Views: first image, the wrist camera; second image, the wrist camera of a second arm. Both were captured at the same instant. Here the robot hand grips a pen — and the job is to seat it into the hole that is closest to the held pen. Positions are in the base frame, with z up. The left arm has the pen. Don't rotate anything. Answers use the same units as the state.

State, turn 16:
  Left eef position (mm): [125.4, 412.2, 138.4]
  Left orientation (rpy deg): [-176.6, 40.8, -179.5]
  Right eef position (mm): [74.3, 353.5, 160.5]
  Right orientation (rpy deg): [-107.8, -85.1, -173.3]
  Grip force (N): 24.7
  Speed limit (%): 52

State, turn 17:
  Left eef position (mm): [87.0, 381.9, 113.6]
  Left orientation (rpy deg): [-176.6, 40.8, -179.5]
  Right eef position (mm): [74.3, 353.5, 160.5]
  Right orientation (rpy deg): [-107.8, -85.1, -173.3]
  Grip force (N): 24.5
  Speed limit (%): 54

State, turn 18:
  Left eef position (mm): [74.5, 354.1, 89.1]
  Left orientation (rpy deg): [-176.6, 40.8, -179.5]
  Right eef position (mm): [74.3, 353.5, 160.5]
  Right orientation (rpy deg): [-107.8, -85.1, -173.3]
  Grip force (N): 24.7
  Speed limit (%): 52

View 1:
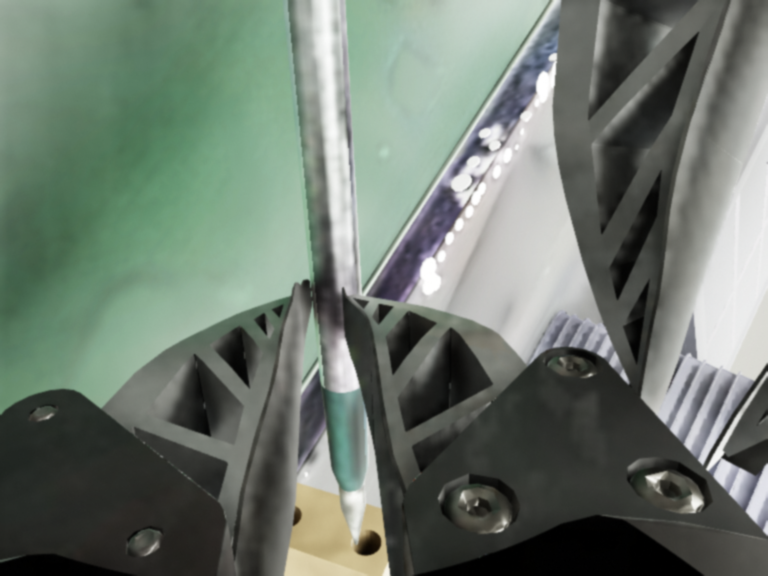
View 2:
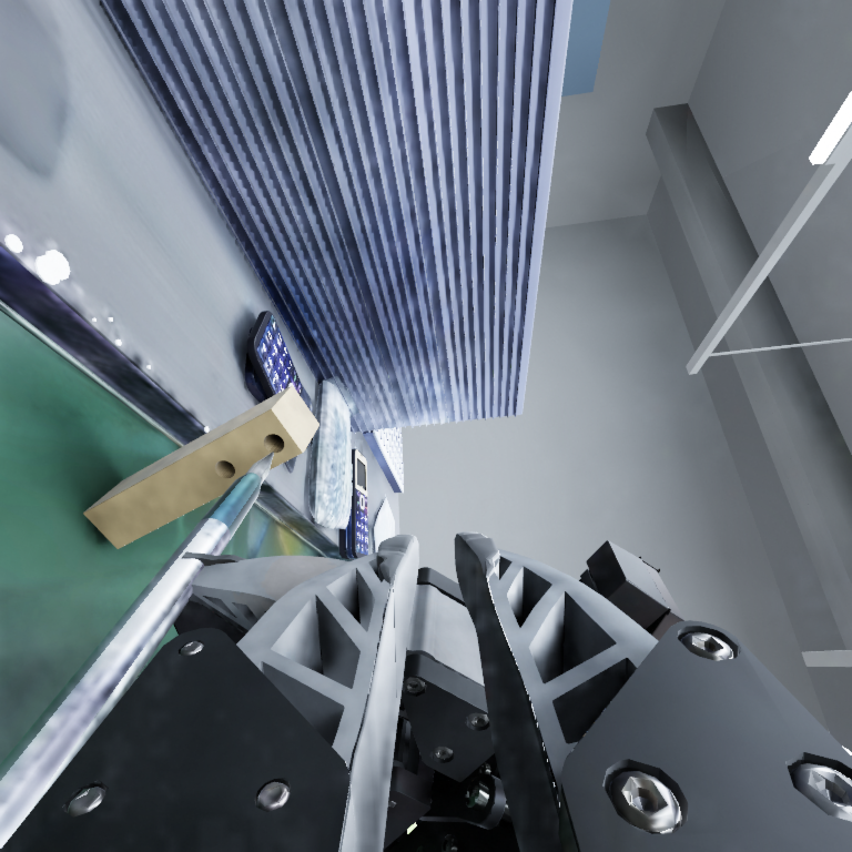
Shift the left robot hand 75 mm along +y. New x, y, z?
[74.5, 429.1, 89.1]
